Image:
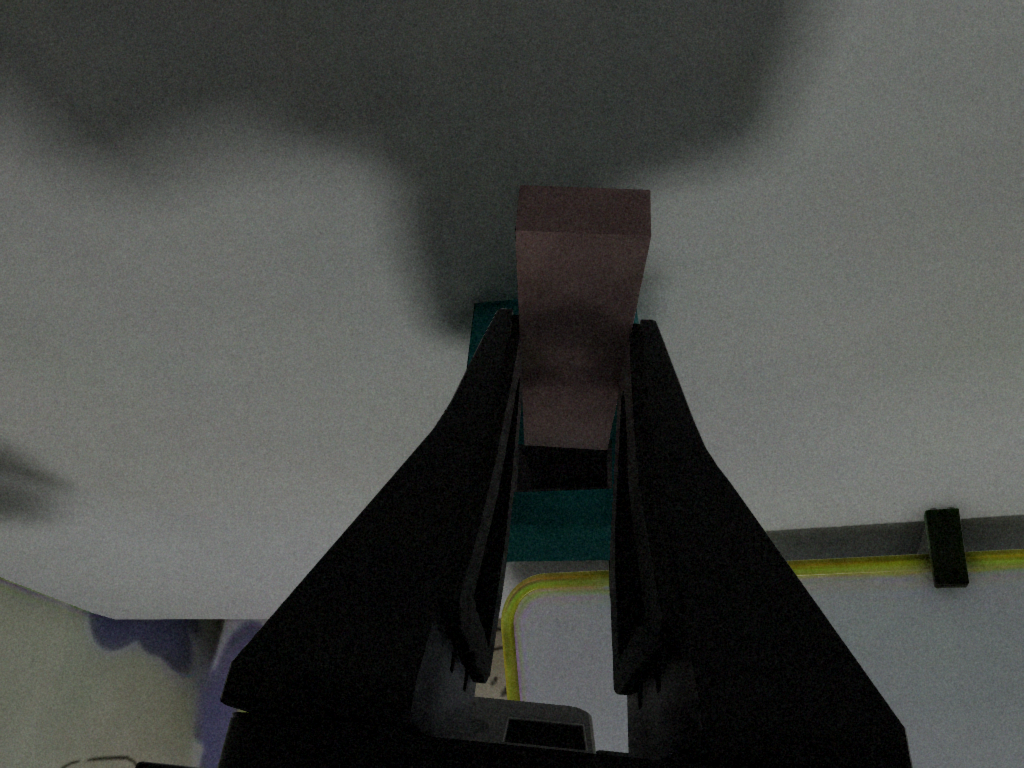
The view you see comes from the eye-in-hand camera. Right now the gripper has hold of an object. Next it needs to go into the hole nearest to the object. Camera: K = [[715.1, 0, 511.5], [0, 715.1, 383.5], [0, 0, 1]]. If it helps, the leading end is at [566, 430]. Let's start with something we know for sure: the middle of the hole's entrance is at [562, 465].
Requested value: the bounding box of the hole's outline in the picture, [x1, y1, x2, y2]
[516, 442, 607, 489]
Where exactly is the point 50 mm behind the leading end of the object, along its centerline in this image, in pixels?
[575, 311]
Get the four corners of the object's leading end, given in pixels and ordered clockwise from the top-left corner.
[527, 411], [607, 416], [607, 450], [524, 445]
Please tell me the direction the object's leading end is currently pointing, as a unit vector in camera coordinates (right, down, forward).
[0.03, 0.48, 0.87]
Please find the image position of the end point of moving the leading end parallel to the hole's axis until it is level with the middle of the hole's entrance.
[575, 457]
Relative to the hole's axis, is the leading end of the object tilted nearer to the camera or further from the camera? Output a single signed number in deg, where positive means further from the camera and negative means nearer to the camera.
8
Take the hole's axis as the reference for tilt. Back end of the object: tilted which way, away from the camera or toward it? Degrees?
Toward the camera, 8°
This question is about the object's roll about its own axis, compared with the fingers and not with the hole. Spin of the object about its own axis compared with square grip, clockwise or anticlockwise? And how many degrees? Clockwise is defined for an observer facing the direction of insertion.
anticlockwise, 1 degree
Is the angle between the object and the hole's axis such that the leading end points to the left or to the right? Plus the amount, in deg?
left, 10 degrees
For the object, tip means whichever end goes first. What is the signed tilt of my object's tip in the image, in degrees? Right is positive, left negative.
-10°
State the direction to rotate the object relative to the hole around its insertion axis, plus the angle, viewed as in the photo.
counterclockwise, 2°
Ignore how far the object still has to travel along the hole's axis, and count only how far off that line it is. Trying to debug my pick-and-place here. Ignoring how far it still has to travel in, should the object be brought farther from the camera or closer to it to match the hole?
Closer
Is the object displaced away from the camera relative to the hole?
Yes
